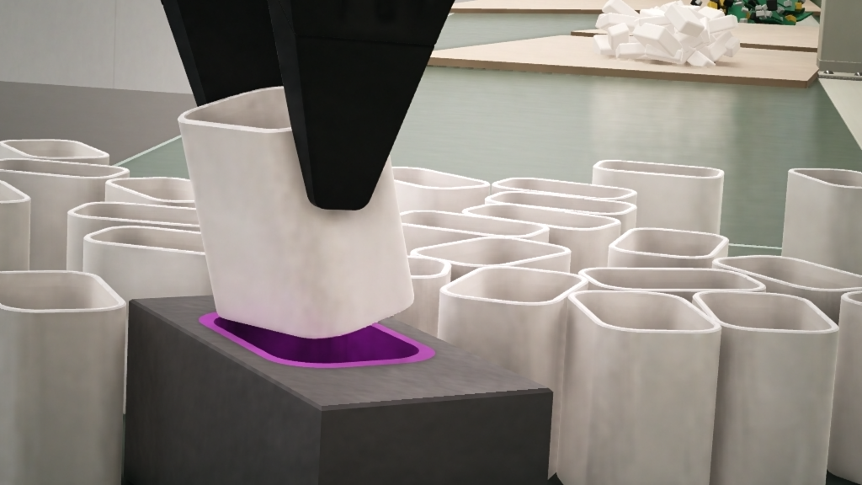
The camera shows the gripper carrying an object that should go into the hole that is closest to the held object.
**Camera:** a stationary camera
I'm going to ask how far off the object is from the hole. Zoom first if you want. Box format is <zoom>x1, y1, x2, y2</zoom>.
<zoom>210, 0, 610, 400</zoom>
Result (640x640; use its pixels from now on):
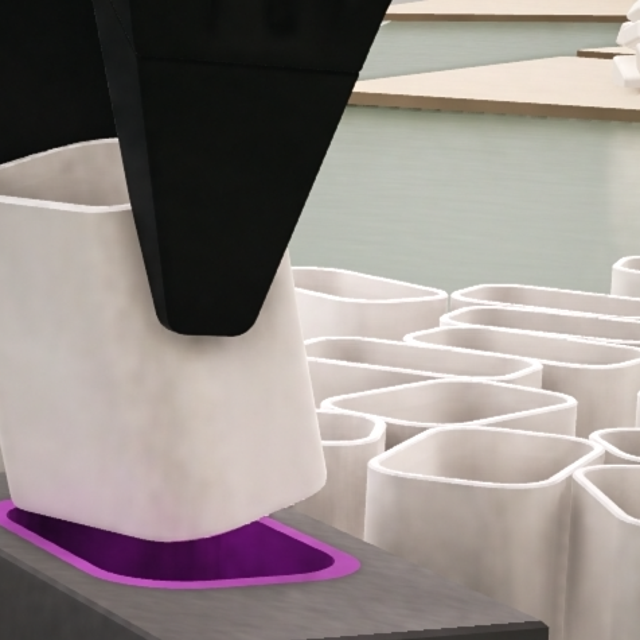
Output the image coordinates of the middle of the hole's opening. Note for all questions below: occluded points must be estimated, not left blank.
(167, 536)
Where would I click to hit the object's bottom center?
(167, 492)
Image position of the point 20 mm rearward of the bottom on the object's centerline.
(139, 342)
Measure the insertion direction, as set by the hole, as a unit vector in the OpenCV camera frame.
[-0.05, 0.98, 0.17]
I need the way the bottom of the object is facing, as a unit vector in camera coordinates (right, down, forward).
[0.16, 0.95, 0.28]
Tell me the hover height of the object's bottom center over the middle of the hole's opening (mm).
5.7
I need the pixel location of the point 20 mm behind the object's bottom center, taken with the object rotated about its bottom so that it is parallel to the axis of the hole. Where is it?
(174, 336)
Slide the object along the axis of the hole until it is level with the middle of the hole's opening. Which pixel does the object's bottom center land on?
(165, 536)
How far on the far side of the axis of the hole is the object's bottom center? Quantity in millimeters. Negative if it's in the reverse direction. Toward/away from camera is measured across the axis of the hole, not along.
-0.1
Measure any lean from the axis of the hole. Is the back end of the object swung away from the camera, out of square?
No
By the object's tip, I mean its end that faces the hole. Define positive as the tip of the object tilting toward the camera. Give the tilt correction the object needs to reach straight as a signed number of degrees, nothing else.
6.0
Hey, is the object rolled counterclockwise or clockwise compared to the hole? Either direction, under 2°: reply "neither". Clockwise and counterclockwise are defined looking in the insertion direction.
Counterclockwise
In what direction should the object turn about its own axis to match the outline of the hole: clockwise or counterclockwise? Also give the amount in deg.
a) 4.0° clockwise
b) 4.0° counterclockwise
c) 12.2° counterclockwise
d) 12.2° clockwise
d
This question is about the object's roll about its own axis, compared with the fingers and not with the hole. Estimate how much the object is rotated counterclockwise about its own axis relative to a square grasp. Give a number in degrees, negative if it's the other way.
13.2
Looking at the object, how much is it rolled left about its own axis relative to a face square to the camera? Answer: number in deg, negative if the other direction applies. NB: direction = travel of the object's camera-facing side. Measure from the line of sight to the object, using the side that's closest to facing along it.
-34.7
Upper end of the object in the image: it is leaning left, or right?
left
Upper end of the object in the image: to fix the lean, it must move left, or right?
right
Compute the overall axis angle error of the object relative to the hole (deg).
13.9
